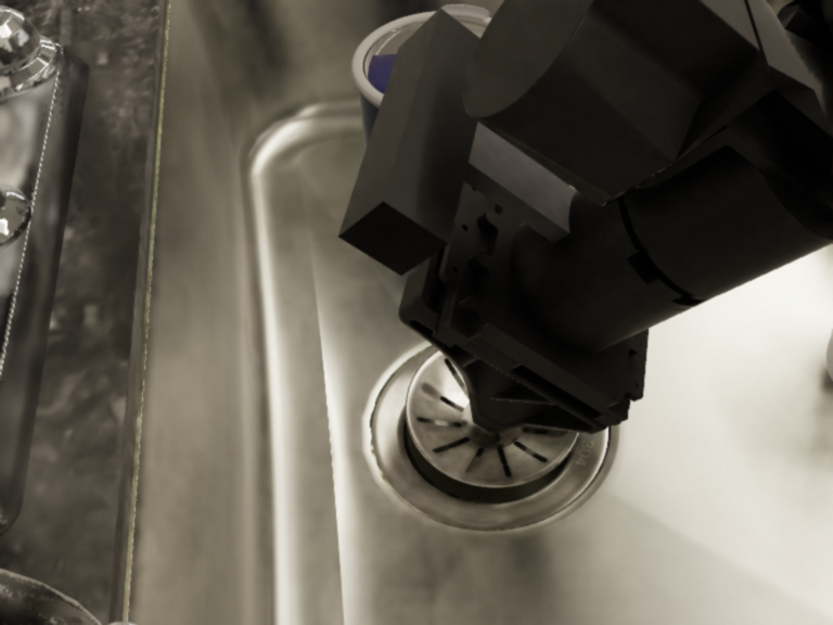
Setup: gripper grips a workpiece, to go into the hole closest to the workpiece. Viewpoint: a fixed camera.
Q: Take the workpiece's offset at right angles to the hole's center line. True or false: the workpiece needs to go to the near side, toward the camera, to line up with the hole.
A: False

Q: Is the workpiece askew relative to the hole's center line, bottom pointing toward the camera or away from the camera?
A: away

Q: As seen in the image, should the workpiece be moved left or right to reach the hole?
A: Left

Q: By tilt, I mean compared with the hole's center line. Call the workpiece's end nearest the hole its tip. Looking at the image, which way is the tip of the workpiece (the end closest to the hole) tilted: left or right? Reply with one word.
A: left
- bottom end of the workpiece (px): [492, 423]
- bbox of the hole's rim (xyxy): [367, 329, 614, 532]
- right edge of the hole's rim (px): [613, 417]
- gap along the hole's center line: 5 mm
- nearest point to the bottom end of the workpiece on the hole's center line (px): [488, 416]
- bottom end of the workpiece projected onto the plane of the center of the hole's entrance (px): [492, 429]
